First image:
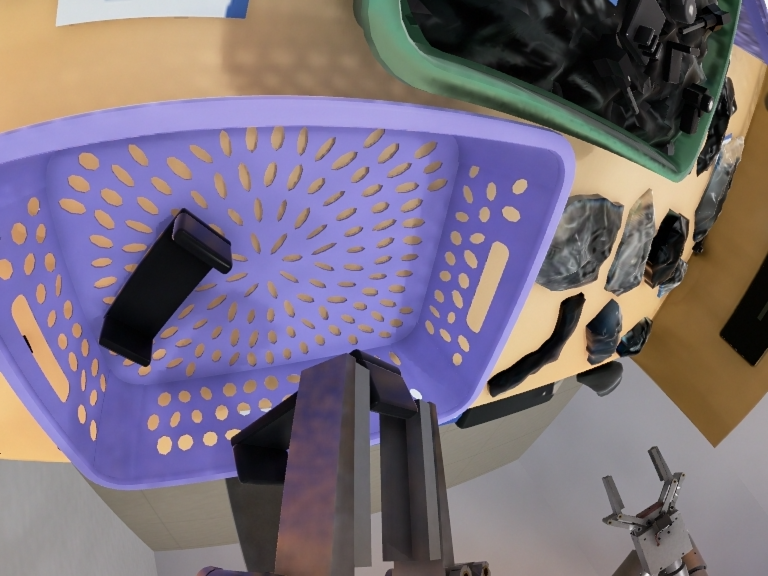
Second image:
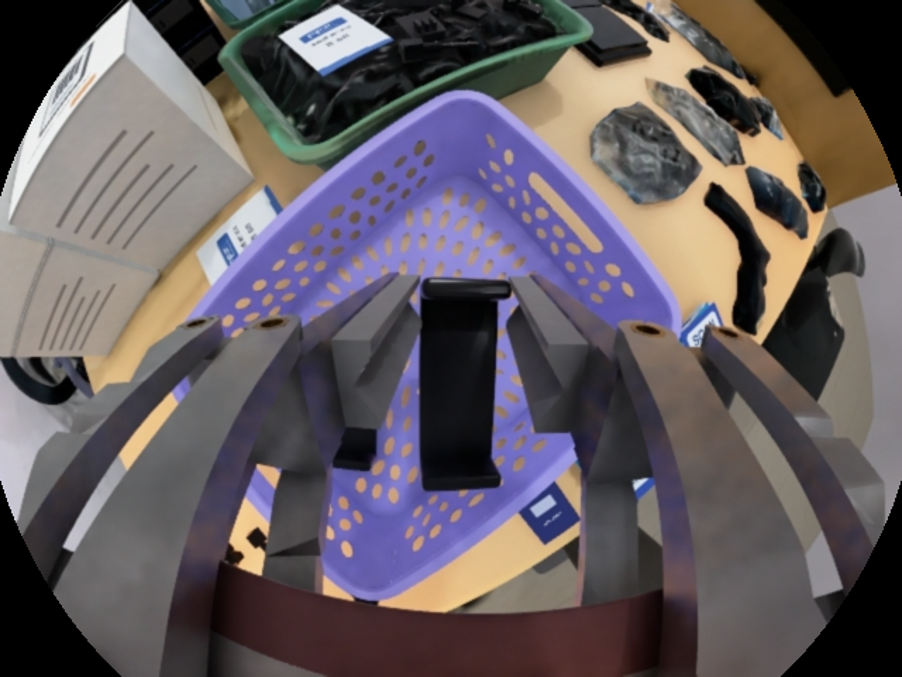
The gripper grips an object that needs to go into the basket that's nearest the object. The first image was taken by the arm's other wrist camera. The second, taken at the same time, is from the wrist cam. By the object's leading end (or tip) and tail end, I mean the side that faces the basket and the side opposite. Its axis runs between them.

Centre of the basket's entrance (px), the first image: (289, 358)
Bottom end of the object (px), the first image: (309, 406)
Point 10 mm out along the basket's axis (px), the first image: (296, 377)
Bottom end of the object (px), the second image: (456, 379)
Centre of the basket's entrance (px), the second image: (409, 346)
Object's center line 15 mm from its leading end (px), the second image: (462, 388)
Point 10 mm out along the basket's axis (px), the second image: (406, 345)
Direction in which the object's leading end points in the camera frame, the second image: [-0.12, -0.09, 0.99]
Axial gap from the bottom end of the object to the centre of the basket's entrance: 8 mm
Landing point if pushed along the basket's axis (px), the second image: (455, 377)
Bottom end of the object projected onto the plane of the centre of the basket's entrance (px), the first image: (304, 392)
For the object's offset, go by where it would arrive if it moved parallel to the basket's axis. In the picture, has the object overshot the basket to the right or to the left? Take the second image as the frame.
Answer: It has overshot to the right.
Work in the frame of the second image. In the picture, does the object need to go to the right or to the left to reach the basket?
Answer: It needs to go to the left.
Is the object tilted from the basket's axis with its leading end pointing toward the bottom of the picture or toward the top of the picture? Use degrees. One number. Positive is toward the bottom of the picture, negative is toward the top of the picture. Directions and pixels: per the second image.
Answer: -6.5
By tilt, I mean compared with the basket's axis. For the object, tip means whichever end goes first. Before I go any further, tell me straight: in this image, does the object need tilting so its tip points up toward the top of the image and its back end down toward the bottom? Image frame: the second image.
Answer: No
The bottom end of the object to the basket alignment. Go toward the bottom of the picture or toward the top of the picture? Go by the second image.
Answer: Up
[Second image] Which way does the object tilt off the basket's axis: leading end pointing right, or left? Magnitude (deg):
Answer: 4.8° left
